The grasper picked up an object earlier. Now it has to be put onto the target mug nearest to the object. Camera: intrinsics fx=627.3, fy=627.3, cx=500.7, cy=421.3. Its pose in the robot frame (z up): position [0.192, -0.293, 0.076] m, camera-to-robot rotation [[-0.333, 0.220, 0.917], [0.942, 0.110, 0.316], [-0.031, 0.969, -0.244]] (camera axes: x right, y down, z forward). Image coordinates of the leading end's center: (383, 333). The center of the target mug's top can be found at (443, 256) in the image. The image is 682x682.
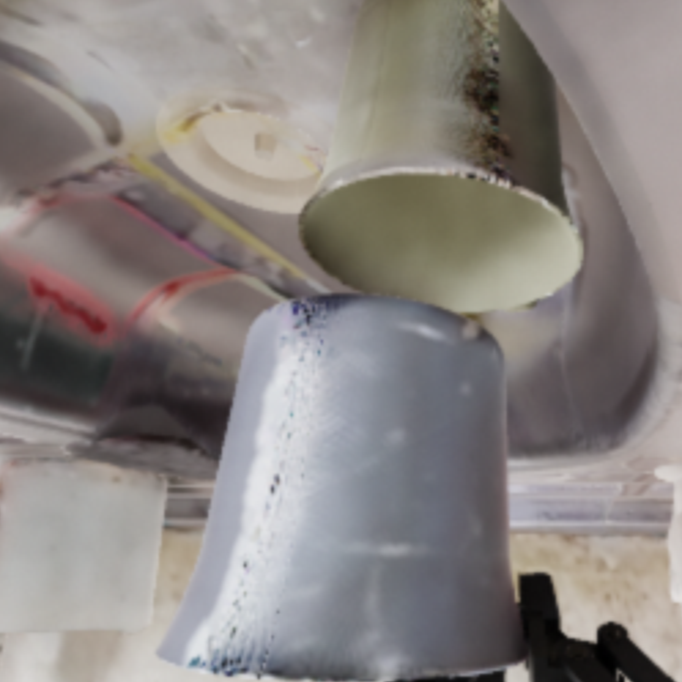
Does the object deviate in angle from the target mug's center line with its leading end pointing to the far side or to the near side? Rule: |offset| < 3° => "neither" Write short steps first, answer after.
If it were straight, the object would be seen about 69° from end-on
It's seen about 71° from end-on
Its tail end leans 71 - 69 = 2° to the far side, so its leading end points to the near side
So: neither
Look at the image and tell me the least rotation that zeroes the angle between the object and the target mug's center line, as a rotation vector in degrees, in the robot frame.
[1, -2, 0]
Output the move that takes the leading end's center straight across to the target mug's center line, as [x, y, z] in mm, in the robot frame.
[9.6, 18.1, 0.0]
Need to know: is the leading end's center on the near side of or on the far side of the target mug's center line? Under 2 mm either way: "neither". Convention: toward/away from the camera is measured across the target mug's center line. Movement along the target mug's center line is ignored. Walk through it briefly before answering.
Leading end at (383, 333), target mug at (443, 256)
Gap along the axis ≈ 32.5 mm
Pushed straight on, it lands at (391, 230)
Its miss has a component of 20.9 px to the near side
Scale that way ≈ 1.66 px/mm
Offset = 20.9 / 1.66 = 12.6 mm
So: near side
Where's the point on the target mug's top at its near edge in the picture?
(456, 170)
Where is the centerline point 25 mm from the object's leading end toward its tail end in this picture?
(376, 419)
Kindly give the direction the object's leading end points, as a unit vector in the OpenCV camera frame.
[0.03, -0.98, 0.21]
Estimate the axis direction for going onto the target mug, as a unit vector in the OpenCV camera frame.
[0.03, -0.97, 0.24]
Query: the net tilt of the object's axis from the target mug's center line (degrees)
2
